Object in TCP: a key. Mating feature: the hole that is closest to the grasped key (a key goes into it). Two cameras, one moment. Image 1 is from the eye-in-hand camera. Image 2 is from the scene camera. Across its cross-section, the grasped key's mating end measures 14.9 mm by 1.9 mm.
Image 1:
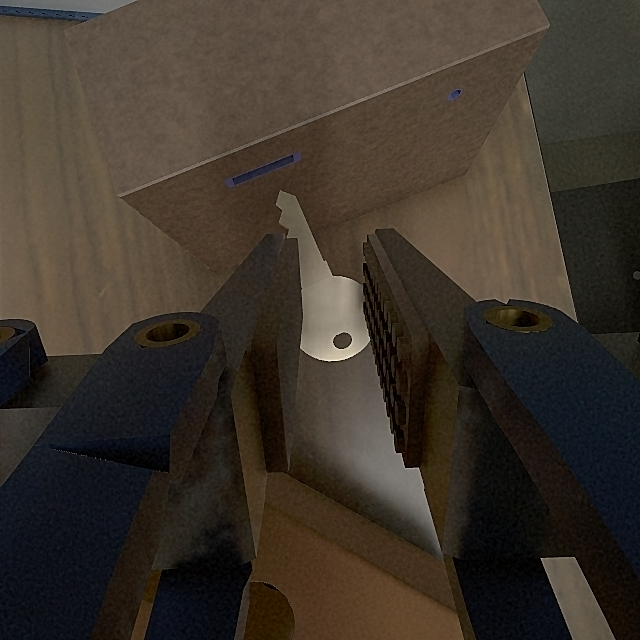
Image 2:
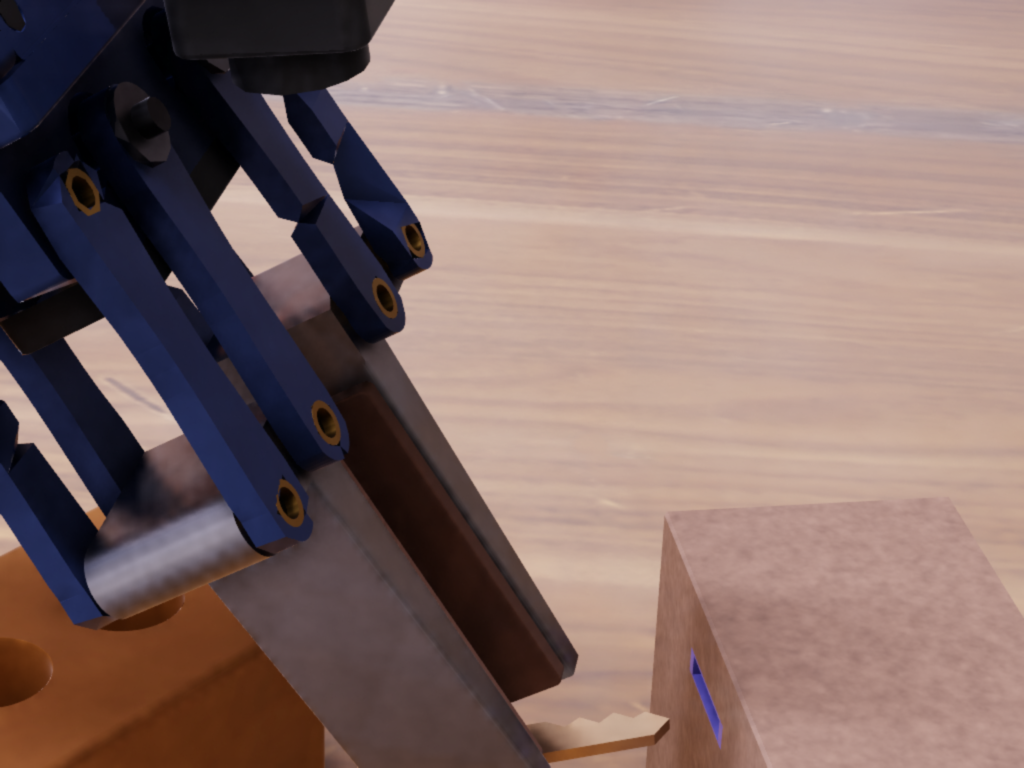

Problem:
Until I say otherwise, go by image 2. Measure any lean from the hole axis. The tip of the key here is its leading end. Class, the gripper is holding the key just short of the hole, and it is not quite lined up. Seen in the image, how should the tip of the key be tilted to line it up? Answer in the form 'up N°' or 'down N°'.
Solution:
down 5°

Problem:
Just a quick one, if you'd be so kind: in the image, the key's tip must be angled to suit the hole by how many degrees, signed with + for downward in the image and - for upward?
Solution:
+5°

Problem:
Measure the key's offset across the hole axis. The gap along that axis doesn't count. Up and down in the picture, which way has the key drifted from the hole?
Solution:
Down

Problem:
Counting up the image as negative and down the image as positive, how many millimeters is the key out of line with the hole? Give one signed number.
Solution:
+3.6 mm

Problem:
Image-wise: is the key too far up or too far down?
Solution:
Too far down

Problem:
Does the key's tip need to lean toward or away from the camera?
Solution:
It needs to lean away from the camera.

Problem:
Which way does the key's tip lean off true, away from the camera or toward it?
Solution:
Toward
